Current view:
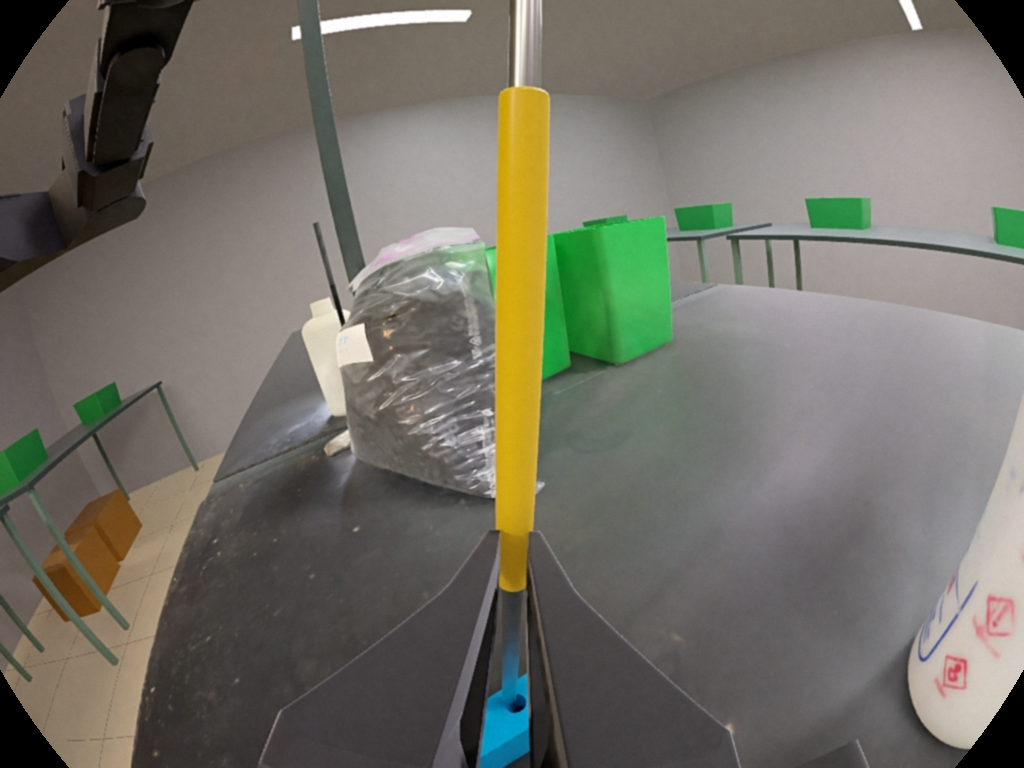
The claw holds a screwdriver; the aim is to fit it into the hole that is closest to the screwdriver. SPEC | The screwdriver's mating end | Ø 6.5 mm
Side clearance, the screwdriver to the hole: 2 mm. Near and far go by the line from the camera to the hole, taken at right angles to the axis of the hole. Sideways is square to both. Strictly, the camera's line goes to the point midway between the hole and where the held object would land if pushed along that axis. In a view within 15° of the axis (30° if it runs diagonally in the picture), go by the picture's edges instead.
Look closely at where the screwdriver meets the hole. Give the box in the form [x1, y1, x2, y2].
[460, 640, 560, 740]
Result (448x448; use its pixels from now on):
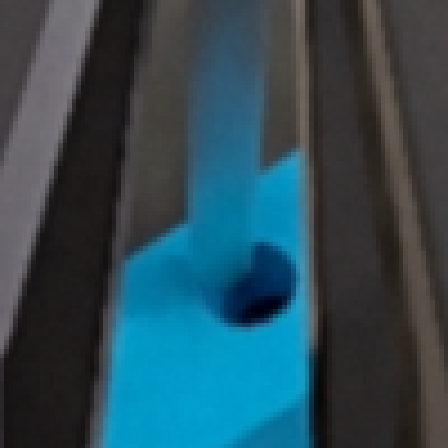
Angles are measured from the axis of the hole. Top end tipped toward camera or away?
toward
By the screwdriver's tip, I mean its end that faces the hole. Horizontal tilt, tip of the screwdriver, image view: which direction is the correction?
Right
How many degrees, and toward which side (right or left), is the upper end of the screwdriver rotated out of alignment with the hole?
12° to the right
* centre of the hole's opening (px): (247, 283)
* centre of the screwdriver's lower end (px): (220, 263)
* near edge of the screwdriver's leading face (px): (234, 287)
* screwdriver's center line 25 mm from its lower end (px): (223, 166)
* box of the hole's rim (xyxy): [197, 241, 297, 326]
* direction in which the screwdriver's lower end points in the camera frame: [-0.02, 0.93, 0.38]
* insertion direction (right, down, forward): [0.22, 0.91, 0.35]
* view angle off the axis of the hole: 27 degrees
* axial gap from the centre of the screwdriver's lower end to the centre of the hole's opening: 0.8 mm
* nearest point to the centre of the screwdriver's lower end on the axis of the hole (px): (245, 280)
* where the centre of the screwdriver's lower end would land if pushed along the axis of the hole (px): (221, 265)
